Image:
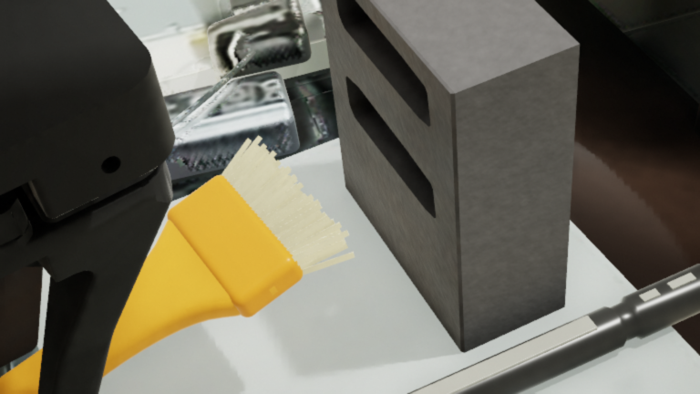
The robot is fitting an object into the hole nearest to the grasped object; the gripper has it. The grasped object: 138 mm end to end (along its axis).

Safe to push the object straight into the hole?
Not yet. Swing the object's tail end 14° up in the image and 5° towards the camera, pivoting on its leading end. Move the object 2.1 mm up in the image and 1.9 mm away from the camera. Then push it straight in.
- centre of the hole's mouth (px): [389, 144]
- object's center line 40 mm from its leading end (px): [145, 307]
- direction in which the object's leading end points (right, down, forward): [0.79, -0.59, 0.15]
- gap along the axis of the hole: 20.2 mm
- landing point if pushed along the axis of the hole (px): [395, 153]
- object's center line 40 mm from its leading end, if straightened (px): [121, 263]
